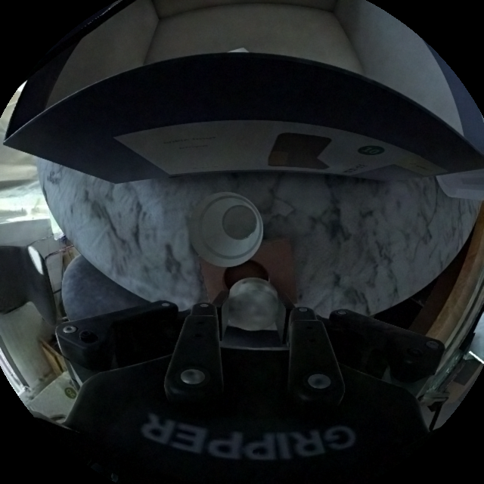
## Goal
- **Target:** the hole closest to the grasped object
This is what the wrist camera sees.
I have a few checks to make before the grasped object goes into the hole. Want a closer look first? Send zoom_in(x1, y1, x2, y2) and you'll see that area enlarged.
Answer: zoom_in(190, 200, 320, 330)
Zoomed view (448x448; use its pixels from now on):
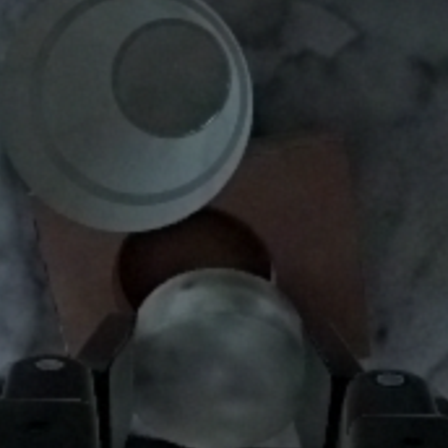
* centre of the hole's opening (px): [192, 284]
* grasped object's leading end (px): [217, 340]
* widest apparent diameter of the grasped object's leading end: 170 px
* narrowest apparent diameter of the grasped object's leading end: 135 px
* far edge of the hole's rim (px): [187, 357]
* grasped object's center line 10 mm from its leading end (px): [216, 369]
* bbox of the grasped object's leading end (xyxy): [132, 268, 303, 403]
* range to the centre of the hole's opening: 14.8 cm
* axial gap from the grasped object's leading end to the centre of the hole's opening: 11.6 mm
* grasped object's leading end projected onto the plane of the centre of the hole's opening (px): [218, 319]
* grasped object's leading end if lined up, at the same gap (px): [190, 303]
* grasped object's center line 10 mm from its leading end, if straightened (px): [217, 362]
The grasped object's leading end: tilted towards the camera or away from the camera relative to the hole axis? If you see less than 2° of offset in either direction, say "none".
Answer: towards
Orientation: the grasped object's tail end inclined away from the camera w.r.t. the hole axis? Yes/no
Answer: yes
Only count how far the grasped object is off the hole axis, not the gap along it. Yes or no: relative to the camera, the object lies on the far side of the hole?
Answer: Yes
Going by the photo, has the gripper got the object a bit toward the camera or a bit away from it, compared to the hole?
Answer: A bit away from the camera, 8.3 mm.
